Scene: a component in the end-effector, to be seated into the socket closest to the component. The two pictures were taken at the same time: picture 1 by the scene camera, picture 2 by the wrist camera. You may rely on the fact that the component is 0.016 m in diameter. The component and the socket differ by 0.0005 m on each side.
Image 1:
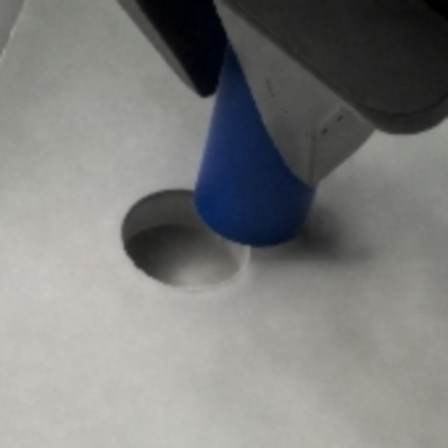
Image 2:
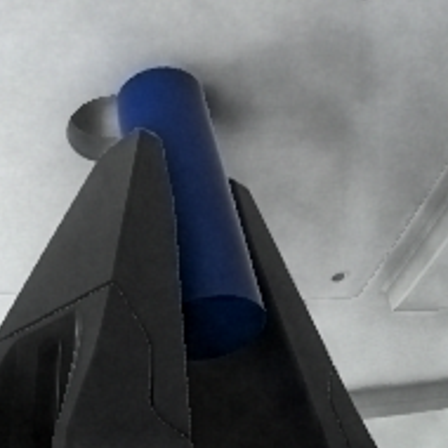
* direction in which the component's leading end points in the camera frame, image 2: [-0.17, -0.66, 0.73]
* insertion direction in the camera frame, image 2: [-0.16, -0.68, 0.72]
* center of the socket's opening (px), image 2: (113, 131)
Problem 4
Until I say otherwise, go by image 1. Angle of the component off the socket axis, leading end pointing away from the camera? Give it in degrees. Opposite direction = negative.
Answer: -1
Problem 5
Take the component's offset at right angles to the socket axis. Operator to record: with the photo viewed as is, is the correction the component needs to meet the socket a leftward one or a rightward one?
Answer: Leftward
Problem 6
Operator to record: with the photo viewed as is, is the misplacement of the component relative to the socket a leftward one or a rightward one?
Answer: Rightward
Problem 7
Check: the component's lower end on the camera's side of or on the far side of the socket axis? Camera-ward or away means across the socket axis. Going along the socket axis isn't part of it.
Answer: far side
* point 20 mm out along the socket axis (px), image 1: (207, 139)
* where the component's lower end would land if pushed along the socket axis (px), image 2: (159, 99)
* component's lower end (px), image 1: (251, 204)
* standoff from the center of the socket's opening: 0.4 mm
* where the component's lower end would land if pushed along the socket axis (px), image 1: (251, 206)
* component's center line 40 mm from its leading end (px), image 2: (197, 279)
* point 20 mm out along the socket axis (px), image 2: (123, 212)
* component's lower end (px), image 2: (159, 100)
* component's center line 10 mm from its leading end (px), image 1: (264, 155)
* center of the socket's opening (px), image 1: (186, 237)
